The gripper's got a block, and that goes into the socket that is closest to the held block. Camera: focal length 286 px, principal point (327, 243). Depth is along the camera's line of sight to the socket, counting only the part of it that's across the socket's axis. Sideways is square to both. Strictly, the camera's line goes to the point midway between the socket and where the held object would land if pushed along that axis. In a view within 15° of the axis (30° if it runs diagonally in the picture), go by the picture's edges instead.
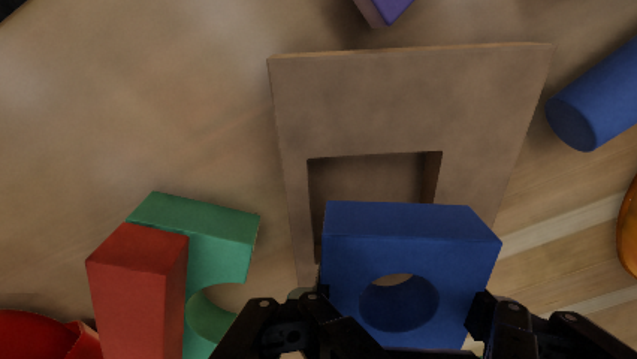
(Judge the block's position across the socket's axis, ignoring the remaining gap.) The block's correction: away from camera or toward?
Toward the camera.
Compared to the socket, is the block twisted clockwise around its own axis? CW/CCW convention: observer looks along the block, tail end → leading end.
yes
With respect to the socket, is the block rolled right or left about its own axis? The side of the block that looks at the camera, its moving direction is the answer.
right
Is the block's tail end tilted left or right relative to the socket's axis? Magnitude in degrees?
left, 4°
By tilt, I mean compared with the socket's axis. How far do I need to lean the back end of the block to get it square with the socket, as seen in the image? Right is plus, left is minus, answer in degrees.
4°
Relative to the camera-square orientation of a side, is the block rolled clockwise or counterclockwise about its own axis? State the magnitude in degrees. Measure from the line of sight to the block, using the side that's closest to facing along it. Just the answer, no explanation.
clockwise, 18°
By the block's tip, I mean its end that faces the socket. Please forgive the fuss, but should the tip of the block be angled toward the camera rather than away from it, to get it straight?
Yes
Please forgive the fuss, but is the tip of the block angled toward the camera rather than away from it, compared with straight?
No
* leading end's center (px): (388, 260)
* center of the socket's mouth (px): (371, 214)
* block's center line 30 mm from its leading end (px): (396, 295)
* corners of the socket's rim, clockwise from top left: (305, 158), (444, 149), (422, 257), (314, 265)
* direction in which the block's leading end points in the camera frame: [0.04, -0.52, 0.85]
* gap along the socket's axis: 0.0258 m
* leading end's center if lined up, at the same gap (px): (380, 238)
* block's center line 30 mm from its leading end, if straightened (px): (401, 298)
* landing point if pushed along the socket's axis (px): (379, 236)
